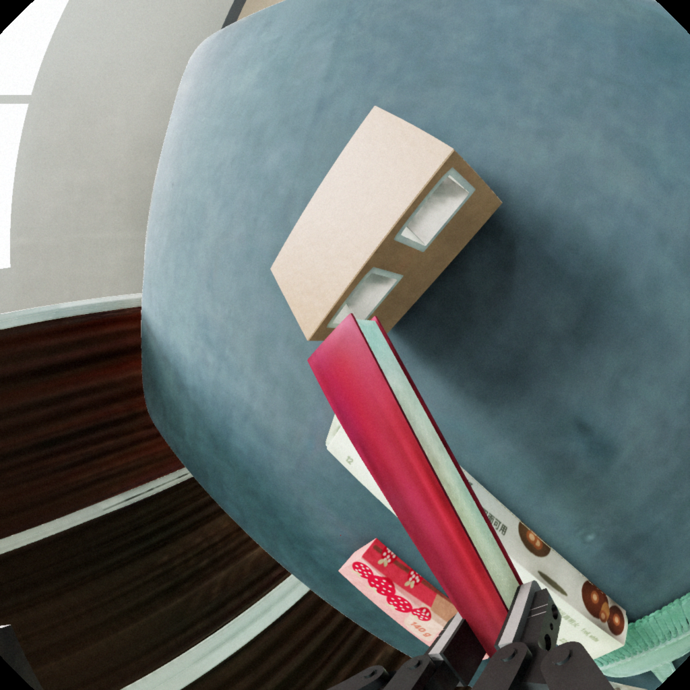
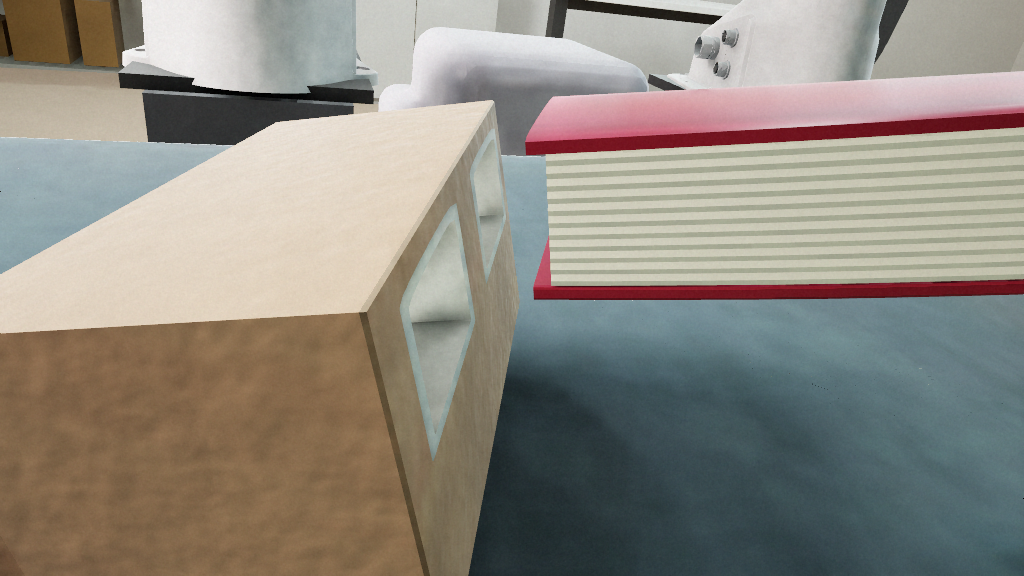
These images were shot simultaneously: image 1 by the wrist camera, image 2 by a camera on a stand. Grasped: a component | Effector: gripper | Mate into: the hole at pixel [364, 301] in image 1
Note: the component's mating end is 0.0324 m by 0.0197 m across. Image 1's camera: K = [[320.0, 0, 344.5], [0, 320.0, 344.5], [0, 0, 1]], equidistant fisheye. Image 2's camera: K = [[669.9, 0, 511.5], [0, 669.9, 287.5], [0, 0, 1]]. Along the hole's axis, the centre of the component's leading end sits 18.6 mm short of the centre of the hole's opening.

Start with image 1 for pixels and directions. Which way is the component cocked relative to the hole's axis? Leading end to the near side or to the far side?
near side
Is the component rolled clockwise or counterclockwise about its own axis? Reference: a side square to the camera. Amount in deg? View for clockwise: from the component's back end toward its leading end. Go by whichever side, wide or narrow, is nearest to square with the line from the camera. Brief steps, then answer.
Across its leading end, its midline runs from [321, 359] to [363, 313]
Square to the camera, that would run from [309, 356] to [372, 319]
So it's rolled about 34° counterclockwise
So: counterclockwise, 34°
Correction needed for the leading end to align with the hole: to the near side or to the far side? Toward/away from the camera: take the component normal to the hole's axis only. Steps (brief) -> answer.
Image 1: leading end at [341, 338], hole at [364, 301]
Image 2: leading end at [543, 184], hole at [445, 313]
Let g be the gap along the axis, d the offset away from image 1's camera, and s the offset to the right in image 1
s ≈ -18.9 mm
In image 1 it looks 7.4 mm out along the axis: 0.85 g + 0.53 d + 0.04 s = 7.4
In image 2 it looks -16.2 mm across the axis (down is positive): 1.0 d + 0.09 s = -16.2
Solving: g = 18.6 mm, d = -14.5 mm
So: far side
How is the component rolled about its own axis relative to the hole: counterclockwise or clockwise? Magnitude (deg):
clockwise, 3°
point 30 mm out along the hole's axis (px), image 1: [395, 346]
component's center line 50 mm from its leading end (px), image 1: [399, 436]
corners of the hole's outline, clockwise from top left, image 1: [370, 272], [397, 279], [360, 325], [331, 323]
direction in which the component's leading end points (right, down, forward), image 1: [-0.47, -0.79, 0.40]
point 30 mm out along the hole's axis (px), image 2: [633, 302]
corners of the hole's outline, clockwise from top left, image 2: [453, 212], [471, 320], [435, 436], [407, 303]
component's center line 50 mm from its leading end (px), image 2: [956, 173]
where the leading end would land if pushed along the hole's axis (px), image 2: [407, 195]
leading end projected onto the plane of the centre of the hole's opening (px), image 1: [323, 308]
